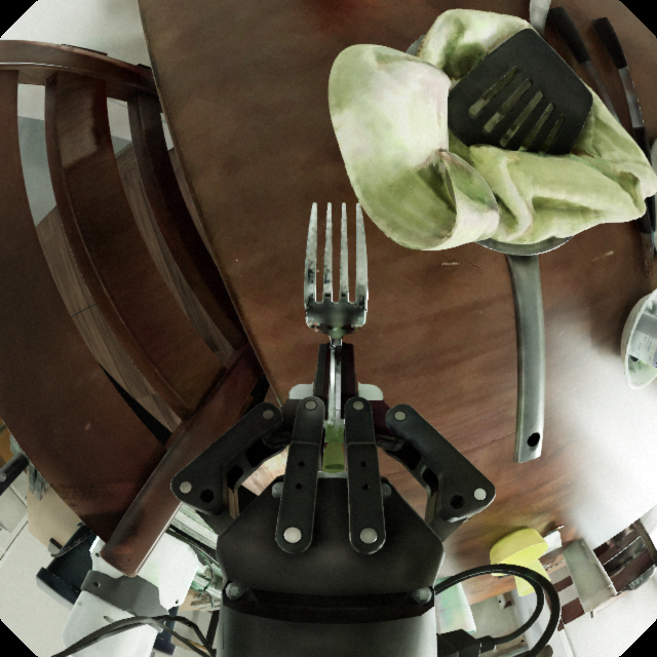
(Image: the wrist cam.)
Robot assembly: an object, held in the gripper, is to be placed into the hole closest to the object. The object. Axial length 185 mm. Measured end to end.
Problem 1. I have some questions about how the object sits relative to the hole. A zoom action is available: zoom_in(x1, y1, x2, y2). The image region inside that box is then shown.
zoom_in(240, 350, 410, 520)
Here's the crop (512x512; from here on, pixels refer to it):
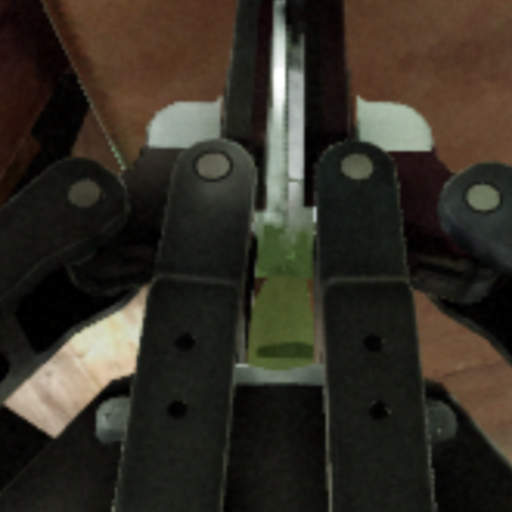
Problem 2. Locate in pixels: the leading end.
[283, 275]
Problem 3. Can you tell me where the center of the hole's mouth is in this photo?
[294, 349]
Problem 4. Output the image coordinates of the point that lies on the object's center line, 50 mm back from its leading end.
[284, 178]
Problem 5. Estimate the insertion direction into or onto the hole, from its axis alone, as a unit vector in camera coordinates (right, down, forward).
[-0.02, 0.94, 0.35]
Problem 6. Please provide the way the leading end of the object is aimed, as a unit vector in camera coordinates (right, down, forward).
[0.01, 0.74, 0.68]
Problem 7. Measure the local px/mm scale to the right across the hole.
3.5
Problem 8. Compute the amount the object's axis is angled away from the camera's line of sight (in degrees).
26 degrees
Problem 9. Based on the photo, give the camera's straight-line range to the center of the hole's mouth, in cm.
26.9 cm
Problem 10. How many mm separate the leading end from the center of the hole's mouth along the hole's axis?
27.8 mm
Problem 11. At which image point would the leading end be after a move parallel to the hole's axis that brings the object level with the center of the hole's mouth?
[281, 344]
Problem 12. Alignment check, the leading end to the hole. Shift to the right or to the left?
right
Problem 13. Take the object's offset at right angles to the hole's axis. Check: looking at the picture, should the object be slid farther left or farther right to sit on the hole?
Farther right
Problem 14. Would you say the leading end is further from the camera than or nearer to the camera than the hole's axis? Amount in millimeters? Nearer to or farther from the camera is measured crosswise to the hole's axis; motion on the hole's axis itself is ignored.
further, 1.9 mm
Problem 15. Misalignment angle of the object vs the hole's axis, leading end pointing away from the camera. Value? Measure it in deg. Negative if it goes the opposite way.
+22
